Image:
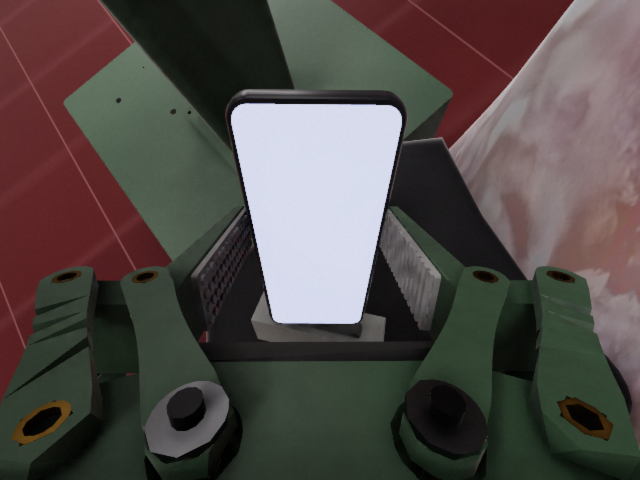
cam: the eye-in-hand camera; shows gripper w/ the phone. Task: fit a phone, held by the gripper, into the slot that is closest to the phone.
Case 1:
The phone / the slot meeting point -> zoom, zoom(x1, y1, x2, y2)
zoom(110, 30, 490, 410)
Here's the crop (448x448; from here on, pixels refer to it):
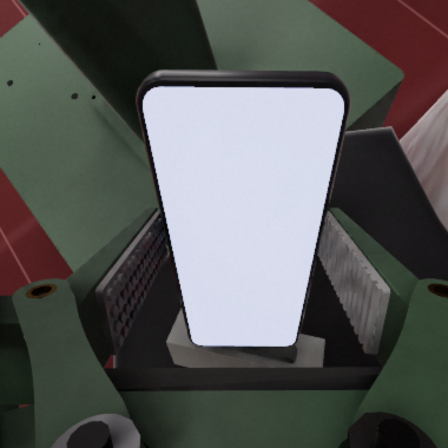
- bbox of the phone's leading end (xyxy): [197, 336, 289, 348]
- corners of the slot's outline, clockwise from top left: [194, 322], [298, 345], [295, 364], [187, 339]

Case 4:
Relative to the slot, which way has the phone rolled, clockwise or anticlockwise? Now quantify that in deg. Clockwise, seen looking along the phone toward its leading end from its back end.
anticlockwise, 13 degrees
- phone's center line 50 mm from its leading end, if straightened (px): [243, 299]
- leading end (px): [243, 342]
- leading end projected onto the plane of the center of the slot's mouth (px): [243, 348]

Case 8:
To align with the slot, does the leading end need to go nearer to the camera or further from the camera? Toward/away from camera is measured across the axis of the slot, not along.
further
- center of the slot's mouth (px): [242, 342]

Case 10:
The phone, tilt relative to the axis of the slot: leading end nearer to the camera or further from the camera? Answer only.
nearer

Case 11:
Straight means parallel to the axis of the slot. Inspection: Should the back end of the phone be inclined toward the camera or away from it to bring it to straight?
The back end should be inclined 3° toward the camera.
